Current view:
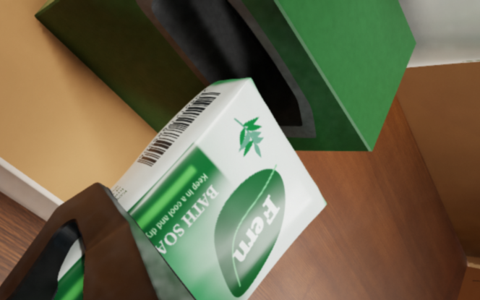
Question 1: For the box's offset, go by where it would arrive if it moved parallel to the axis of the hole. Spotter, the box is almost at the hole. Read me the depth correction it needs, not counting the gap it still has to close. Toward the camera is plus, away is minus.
+14 mm
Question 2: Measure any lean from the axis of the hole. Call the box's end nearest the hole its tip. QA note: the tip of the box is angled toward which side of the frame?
Right
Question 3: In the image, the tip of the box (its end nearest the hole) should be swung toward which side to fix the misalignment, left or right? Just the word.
left
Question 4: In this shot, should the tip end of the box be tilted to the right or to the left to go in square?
It should be tilted to the left.
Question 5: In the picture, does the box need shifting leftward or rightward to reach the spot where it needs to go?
It needs shifting leftward.
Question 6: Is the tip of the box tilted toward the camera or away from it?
toward
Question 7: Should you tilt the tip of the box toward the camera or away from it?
away
